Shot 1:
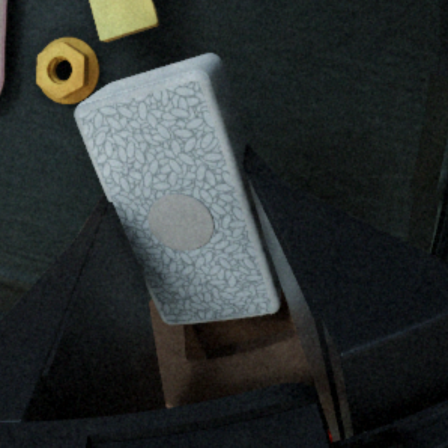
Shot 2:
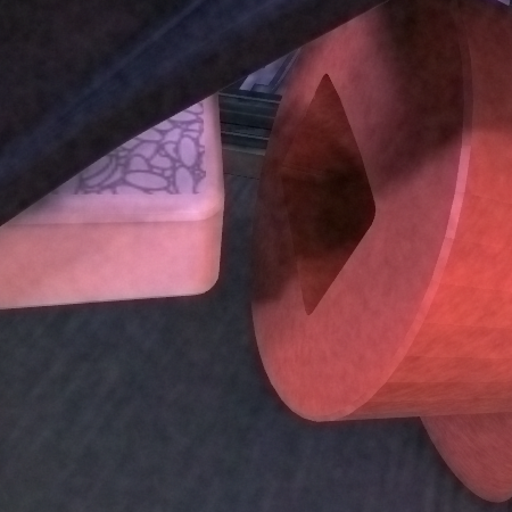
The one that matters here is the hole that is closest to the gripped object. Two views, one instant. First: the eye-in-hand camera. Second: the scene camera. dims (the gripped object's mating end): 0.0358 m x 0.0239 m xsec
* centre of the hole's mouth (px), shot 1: [236, 322]
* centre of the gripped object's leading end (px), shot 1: [227, 298]
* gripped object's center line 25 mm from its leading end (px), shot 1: [202, 232]
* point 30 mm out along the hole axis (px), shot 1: [214, 268]
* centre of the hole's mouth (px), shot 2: [318, 184]
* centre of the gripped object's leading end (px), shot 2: [217, 152]
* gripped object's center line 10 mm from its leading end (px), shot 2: [142, 150]
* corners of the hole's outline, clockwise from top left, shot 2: [327, 65], [381, 209], [306, 320], [279, 169]
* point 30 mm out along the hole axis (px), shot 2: [115, 140]
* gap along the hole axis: 17 mm
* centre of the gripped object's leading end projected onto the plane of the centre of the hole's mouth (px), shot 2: [321, 175]
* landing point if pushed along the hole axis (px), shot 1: [238, 326]
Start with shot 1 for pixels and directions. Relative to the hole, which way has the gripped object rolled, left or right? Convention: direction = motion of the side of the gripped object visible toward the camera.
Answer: left
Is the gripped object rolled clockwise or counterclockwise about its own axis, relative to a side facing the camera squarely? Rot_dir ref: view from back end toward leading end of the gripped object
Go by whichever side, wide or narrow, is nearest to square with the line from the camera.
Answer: clockwise
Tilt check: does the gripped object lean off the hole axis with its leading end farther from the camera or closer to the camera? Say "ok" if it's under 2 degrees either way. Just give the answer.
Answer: closer
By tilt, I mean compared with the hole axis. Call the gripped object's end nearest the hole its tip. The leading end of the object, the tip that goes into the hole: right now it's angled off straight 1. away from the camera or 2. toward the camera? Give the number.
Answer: 2
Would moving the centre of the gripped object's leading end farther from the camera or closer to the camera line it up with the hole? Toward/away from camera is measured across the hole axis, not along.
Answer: farther
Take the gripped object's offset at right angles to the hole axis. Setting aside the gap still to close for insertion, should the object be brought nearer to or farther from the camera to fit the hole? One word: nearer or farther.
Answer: farther
